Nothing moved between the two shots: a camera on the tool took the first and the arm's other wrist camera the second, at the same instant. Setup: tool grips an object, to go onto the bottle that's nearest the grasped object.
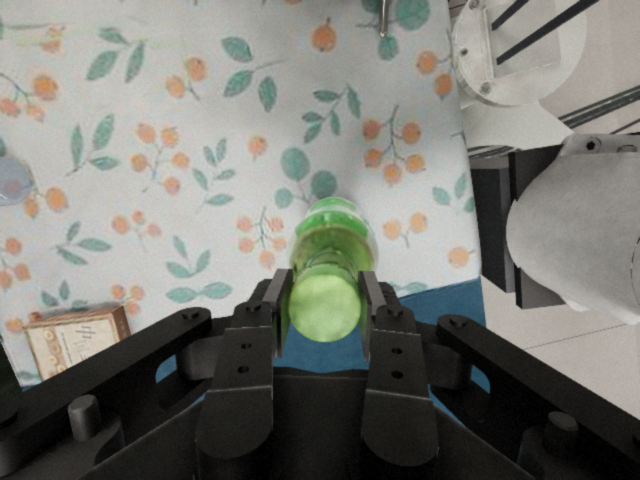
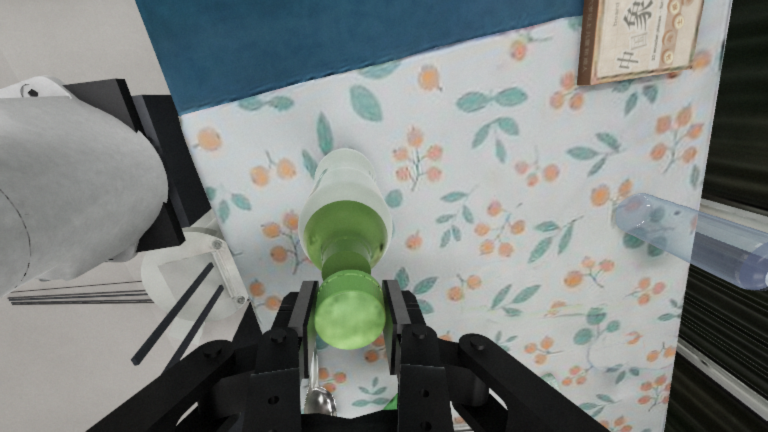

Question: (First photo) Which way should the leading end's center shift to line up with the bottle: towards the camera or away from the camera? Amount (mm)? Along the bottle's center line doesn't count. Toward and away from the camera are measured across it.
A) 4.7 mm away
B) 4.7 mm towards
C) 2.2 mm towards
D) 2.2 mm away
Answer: D
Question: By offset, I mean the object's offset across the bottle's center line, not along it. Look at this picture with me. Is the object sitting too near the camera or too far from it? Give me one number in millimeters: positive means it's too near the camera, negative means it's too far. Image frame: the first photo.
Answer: +2.2 mm
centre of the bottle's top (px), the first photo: (329, 285)
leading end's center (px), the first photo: (325, 294)
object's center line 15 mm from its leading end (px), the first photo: (324, 307)
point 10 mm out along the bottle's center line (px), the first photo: (329, 292)
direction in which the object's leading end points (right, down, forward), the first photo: [0.04, -0.20, 0.98]
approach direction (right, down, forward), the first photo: [0.05, -0.20, 0.98]
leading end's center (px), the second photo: (350, 298)
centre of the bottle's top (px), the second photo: (346, 273)
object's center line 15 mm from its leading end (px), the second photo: (350, 319)
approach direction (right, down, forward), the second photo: [-0.11, -0.34, 0.93]
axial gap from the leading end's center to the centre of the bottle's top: 19.4 mm
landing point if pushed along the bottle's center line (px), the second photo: (349, 276)
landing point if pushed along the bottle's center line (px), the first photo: (326, 280)
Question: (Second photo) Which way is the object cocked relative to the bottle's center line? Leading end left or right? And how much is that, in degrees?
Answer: right, 1°
